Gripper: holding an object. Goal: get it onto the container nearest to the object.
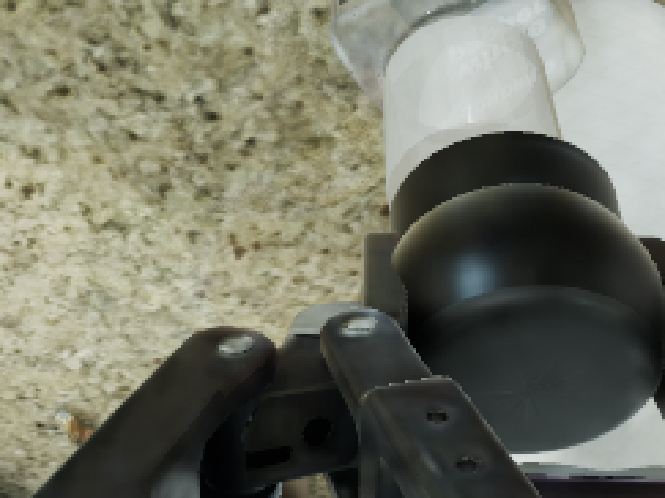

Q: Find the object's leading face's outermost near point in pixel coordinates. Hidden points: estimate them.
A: [489, 131]
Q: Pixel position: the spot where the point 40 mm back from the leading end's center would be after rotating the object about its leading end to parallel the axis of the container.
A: [527, 383]
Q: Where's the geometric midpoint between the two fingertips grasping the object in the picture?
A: [503, 271]
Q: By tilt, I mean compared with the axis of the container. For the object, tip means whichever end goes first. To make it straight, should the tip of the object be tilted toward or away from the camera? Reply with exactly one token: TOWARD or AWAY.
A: TOWARD
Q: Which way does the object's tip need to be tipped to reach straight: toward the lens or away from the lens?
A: Toward the lens, by 4°.
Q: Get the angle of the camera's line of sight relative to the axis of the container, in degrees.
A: 45 deg
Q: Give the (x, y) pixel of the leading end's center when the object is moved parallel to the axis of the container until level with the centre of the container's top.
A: [494, 175]
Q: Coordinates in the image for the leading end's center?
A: [501, 221]
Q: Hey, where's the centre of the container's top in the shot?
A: [477, 192]
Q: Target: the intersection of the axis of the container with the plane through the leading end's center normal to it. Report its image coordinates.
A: [484, 238]
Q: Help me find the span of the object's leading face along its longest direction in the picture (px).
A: 230 px
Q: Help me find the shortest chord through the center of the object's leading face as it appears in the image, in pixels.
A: 165 px
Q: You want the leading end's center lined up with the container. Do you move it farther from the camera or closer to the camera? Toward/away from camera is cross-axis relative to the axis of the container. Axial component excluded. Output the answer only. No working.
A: farther
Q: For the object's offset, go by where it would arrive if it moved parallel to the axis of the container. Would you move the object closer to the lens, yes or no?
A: No
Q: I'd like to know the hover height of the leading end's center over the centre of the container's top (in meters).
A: 0.0141 m
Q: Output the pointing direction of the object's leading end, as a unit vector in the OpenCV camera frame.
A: [0.03, -0.65, 0.75]
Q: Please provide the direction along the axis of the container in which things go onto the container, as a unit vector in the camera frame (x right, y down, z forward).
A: [0.02, -0.70, 0.71]
